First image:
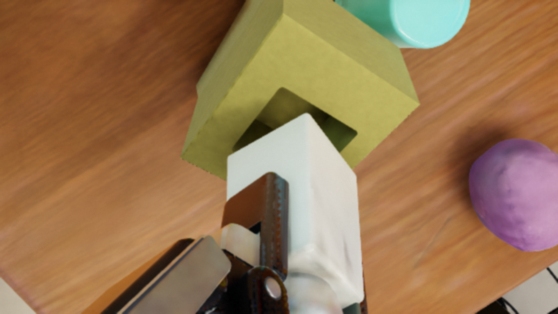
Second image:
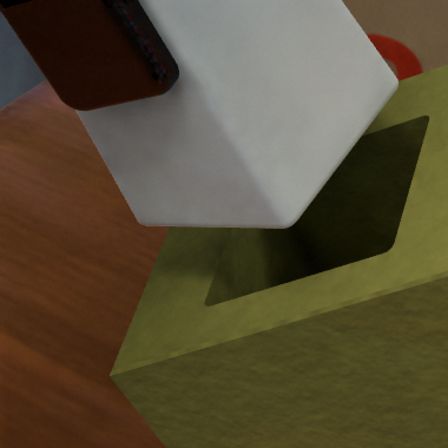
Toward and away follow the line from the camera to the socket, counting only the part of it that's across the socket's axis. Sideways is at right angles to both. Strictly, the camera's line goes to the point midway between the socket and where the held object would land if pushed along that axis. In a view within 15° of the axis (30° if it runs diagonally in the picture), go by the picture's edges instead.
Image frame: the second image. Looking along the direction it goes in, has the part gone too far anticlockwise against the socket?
No
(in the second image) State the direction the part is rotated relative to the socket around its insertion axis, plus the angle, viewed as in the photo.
clockwise, 22°
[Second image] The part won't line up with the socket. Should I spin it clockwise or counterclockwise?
Spin it 22° counterclockwise.
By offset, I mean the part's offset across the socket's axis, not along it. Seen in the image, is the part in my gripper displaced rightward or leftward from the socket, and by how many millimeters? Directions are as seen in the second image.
Leftward, 2 mm
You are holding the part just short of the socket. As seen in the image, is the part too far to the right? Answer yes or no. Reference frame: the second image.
No
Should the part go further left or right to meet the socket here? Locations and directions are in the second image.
right
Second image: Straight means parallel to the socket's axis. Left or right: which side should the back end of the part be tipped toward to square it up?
Left
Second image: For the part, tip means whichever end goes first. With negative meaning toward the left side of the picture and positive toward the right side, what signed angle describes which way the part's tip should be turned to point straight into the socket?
+2°
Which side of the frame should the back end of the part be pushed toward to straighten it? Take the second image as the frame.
Left
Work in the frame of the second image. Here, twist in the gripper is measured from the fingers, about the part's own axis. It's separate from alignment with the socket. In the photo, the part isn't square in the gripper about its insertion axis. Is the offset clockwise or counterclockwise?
Clockwise
